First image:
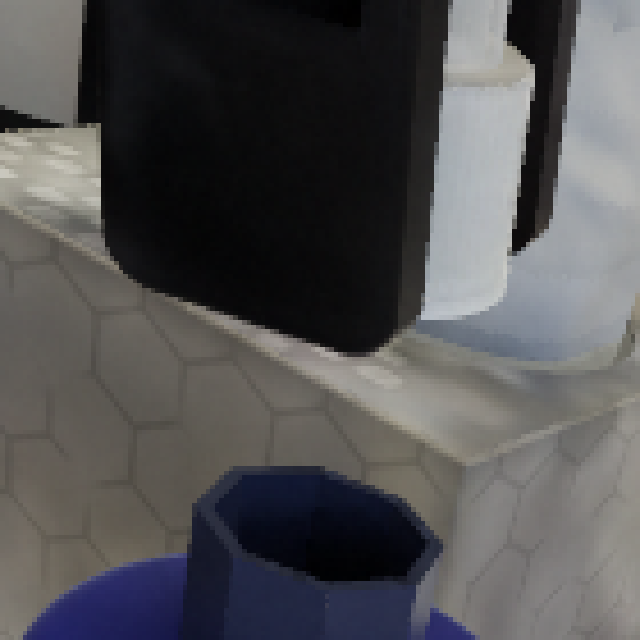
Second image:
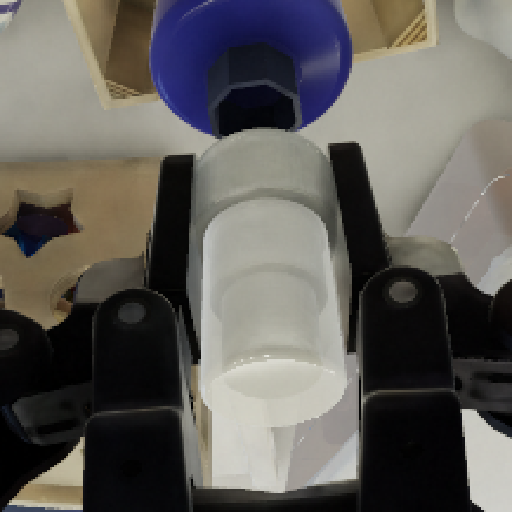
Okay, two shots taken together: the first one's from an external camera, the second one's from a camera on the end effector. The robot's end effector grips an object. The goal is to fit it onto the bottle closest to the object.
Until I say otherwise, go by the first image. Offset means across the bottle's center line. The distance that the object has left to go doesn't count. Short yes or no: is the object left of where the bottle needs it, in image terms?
Yes

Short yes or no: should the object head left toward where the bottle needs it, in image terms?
No

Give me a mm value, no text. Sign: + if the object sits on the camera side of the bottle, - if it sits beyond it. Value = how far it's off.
-1.5

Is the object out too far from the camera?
Yes

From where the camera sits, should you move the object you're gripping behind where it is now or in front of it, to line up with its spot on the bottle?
In front

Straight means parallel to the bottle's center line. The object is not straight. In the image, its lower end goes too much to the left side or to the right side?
right

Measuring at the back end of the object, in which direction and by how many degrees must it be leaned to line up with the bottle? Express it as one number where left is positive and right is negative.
-4°

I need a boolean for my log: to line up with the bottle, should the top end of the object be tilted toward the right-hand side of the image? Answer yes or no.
yes
